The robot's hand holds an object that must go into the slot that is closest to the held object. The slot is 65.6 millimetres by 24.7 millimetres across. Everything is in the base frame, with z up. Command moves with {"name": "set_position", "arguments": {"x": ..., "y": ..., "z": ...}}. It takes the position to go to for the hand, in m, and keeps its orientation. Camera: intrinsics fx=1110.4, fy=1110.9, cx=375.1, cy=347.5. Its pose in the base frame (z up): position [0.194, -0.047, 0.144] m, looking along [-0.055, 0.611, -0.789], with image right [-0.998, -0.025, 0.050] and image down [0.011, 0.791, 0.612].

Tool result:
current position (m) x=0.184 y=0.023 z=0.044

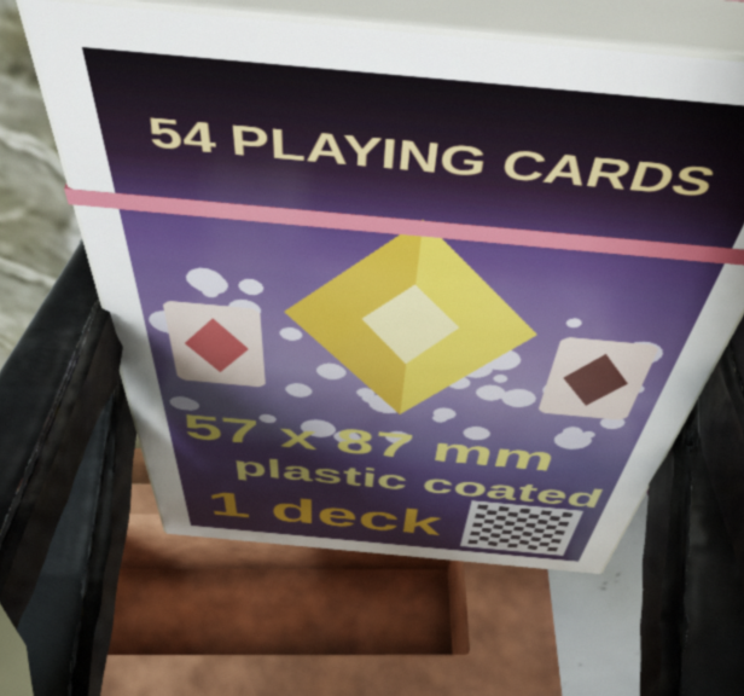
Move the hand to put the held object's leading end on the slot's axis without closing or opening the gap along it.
{"name": "set_position", "arguments": {"x": 0.202, "y": 0.022, "z": 0.043}}
